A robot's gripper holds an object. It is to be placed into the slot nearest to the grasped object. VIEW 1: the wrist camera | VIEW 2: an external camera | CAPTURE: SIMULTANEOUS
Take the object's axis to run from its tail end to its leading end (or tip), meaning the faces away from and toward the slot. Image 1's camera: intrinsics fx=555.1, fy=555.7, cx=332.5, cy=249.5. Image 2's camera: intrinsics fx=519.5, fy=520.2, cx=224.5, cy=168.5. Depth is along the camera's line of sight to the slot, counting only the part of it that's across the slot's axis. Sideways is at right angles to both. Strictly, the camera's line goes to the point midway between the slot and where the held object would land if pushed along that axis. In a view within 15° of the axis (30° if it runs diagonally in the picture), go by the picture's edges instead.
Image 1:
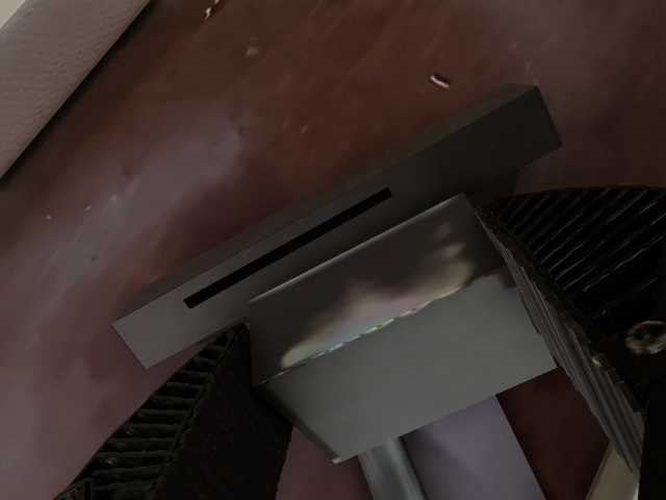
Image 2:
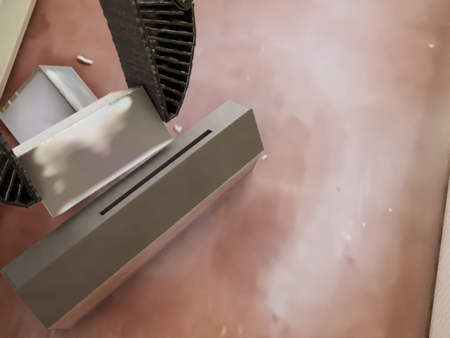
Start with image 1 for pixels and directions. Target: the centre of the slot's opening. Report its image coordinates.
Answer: [285, 250]
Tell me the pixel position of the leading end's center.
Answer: [352, 251]
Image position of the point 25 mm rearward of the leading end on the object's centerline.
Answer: [371, 327]
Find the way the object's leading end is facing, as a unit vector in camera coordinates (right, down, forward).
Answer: [-0.13, -0.61, 0.78]
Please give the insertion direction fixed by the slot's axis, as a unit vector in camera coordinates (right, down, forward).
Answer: [-0.01, -0.31, 0.95]
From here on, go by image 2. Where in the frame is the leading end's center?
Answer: [116, 177]
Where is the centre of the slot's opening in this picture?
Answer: [158, 169]
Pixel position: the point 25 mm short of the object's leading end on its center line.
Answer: [83, 121]
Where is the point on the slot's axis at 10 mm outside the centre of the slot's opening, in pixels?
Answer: [149, 150]
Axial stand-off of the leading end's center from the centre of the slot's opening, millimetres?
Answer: 4 mm
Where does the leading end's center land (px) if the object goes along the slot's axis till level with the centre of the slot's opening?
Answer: [120, 185]
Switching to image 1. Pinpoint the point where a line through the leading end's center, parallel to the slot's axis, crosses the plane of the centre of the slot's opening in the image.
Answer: [351, 245]
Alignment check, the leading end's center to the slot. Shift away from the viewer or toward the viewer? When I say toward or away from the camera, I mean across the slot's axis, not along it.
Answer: away
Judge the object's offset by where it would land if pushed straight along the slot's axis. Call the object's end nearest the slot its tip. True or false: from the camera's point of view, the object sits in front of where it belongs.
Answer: True
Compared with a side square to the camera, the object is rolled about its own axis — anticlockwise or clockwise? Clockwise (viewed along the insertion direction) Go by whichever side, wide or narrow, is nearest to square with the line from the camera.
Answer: anticlockwise
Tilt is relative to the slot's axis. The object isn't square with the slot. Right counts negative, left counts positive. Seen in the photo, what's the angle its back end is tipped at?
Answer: -8°
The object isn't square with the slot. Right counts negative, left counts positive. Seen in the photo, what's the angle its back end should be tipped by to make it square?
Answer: 8°
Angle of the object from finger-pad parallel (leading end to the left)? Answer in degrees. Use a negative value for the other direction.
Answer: 1
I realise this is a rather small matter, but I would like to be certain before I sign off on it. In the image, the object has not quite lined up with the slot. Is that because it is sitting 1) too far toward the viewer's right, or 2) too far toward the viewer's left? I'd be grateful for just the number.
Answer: 1
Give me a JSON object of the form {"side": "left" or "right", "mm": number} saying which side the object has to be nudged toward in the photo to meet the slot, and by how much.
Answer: {"side": "left", "mm": 16}
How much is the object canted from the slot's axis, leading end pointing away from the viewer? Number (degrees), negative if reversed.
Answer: -19
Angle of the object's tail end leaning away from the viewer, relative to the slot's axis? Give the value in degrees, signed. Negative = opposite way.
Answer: 19
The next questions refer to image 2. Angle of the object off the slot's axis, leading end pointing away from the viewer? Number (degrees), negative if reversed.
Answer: -21
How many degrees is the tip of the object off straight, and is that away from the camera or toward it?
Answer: 21°, toward the camera
